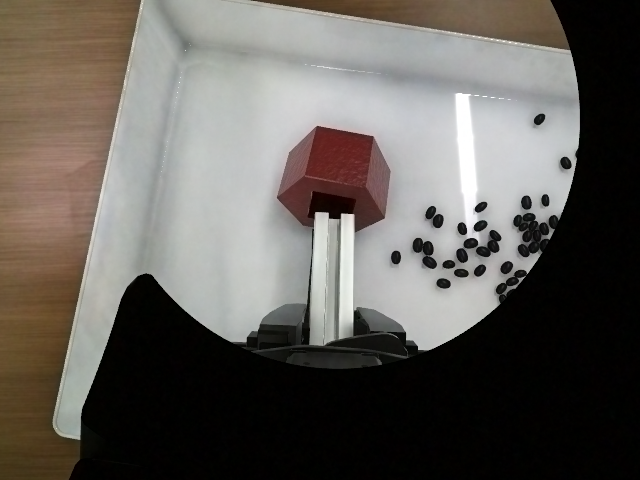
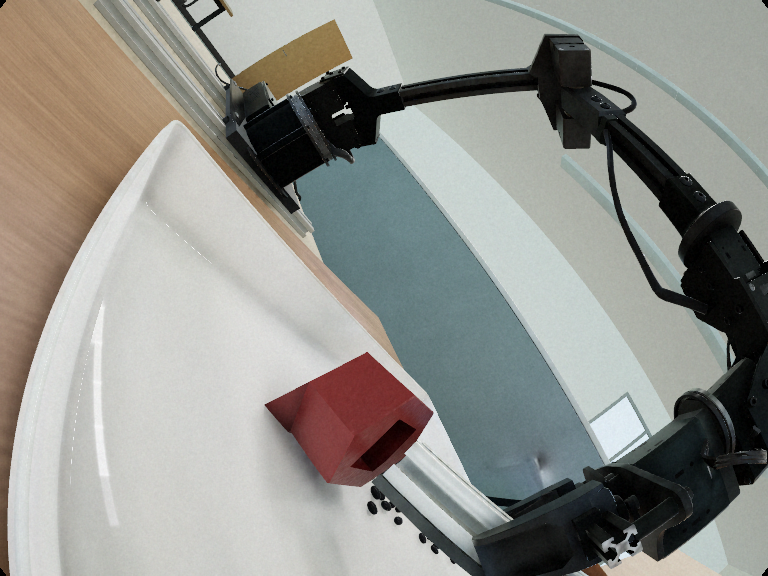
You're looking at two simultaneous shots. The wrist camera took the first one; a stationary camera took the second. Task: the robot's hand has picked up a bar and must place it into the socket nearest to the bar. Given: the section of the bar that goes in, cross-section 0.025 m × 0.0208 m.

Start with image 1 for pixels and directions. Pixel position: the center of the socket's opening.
(330, 208)
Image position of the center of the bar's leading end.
(332, 223)
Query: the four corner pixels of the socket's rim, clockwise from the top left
(309, 190), (356, 199), (349, 225), (307, 217)
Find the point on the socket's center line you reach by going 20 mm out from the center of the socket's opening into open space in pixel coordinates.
(323, 242)
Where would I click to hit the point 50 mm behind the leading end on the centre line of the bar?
(329, 317)
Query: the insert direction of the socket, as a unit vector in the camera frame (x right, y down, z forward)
[0.18, -0.88, 0.43]
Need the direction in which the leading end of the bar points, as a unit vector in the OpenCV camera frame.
[0.04, -0.90, 0.42]
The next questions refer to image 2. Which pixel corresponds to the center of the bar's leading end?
(399, 461)
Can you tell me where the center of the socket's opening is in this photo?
(385, 447)
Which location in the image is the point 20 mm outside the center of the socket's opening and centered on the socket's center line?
(416, 479)
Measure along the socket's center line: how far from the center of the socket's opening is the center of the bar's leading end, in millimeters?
8 mm
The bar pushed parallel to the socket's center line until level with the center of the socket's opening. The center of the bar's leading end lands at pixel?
(387, 448)
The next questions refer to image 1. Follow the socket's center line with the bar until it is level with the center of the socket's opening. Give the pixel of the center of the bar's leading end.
(334, 210)
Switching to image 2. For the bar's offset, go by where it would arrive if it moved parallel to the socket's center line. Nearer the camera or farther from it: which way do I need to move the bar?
Nearer the camera.
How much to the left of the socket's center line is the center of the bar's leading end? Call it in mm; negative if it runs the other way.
0
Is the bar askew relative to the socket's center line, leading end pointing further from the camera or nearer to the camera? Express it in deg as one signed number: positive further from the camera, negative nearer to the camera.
-8
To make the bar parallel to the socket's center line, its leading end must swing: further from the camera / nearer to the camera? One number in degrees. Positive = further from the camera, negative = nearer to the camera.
8
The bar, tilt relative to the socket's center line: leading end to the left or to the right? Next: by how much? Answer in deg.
Left, 1°
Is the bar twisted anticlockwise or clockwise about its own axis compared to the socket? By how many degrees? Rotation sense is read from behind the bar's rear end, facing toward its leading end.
Anticlockwise, 1°
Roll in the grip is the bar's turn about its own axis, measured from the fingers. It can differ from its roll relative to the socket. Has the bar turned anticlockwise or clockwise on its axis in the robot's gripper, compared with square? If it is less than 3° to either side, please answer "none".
none
